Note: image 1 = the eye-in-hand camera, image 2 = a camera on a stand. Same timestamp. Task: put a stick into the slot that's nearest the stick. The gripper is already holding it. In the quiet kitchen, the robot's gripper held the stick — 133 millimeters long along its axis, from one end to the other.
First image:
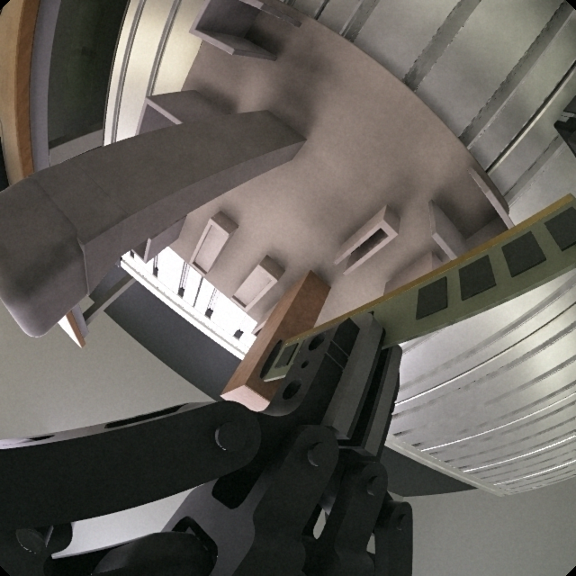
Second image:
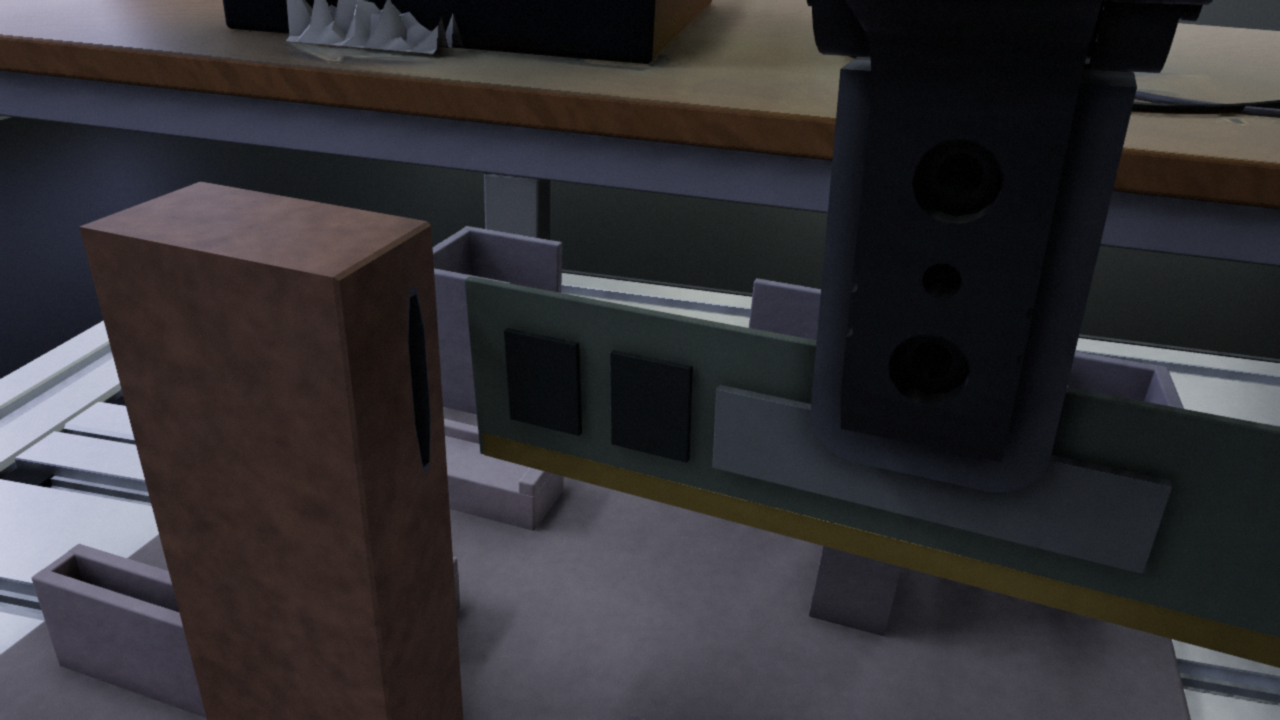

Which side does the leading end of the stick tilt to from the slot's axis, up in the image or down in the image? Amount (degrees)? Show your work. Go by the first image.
Leading end at [276, 360]
50 mm back along its center line: [353, 331]
If it were straight, that would be at [347, 319]
The difference has a component of 13.6 px down in the image
At about 2.82 px/mm, that's 13.6 / 2.82 = 4.8 mm
Its back end leans asin(4.8 / 50) = 6° that way, so its leading end points up in the image
So: up, 6°
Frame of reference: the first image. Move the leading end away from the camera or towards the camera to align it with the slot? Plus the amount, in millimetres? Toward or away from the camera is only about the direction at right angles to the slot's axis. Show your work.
The first image: leading end at [276, 360], slot at [271, 358]
The second image: leading end at [474, 368], slot at [420, 384]
Let g be the gap along the axis, d the offset away from the first image's camera, and s the offset downward in the first image
s ≈ 2.0 mm
In the first image it looks 1.5 mm out along the axis: 0.56 g + 0.83 d - 0.01 s = 1.5
In the second image it looks 6.2 mm out along the axis: 0.88 g + 0.06 d - 0.47 s = 6.2
Solving: g = 8.4 mm, d = -3.8 mm
So: away, 3.8 mm
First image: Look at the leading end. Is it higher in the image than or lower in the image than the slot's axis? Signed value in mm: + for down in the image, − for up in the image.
+2.0
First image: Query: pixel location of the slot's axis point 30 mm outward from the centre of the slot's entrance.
[305, 338]
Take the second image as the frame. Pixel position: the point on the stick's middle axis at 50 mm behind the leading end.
[865, 458]
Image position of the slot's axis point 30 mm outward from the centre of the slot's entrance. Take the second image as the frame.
[632, 433]
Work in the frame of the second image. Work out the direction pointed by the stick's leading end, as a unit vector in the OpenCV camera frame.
[-0.91, -0.19, 0.36]
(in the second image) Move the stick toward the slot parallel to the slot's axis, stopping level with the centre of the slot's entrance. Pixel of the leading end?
[417, 356]
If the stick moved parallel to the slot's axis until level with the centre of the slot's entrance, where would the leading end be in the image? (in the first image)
[268, 364]
